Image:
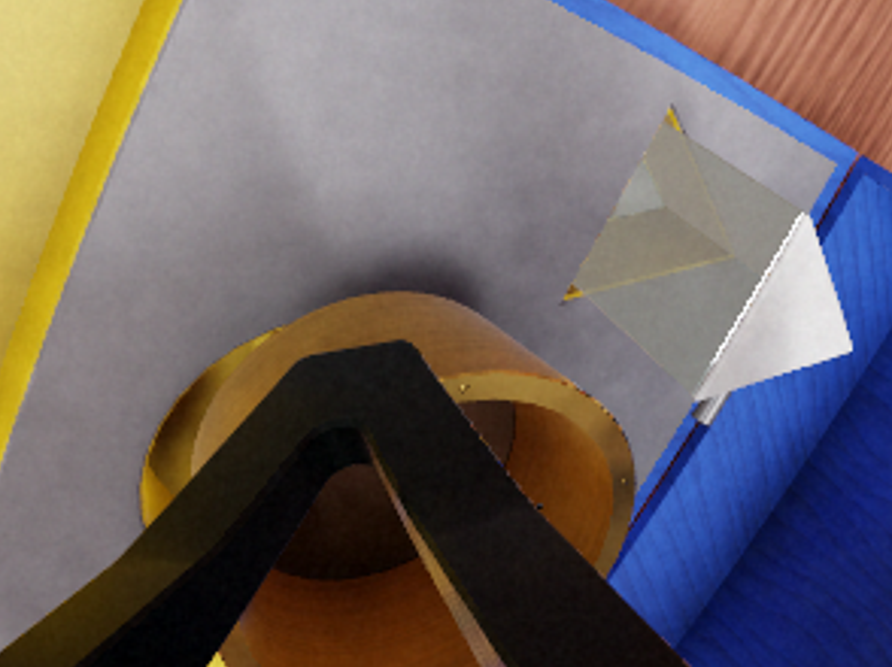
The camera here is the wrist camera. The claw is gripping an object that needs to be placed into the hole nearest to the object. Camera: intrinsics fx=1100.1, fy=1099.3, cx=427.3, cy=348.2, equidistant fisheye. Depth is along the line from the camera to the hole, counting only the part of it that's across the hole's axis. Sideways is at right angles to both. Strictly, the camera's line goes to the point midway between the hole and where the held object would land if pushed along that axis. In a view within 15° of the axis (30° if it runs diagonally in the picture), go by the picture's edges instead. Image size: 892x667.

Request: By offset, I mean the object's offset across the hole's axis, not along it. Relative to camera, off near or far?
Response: Near
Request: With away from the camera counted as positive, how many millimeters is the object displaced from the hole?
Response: -16 mm
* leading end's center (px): (363, 446)
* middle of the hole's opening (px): (318, 473)
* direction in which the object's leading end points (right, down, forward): [-0.38, -0.52, 0.76]
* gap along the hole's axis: 18 mm
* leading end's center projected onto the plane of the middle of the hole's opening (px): (322, 380)
